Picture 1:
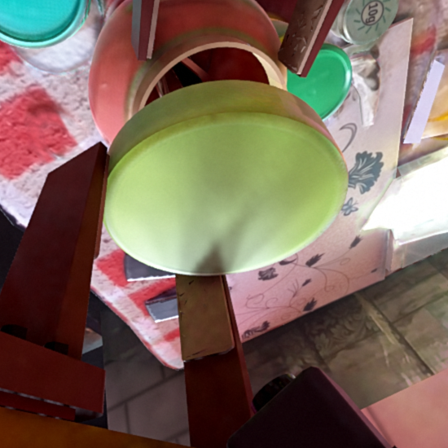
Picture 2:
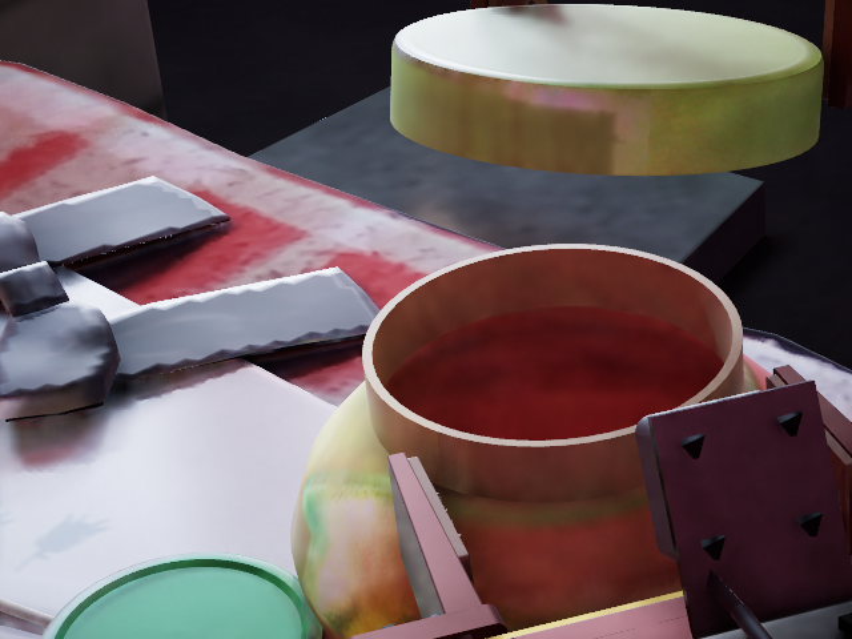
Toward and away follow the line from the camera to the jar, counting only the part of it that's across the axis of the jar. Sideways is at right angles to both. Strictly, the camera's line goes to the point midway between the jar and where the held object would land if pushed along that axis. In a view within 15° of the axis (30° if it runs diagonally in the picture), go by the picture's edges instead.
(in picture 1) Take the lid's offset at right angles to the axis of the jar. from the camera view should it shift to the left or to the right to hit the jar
to the right
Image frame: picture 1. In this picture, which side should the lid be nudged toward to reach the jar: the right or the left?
It should be nudged toward the right.
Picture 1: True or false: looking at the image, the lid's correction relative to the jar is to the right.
True
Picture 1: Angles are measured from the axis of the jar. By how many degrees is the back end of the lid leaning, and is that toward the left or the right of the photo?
14°, toward the left.
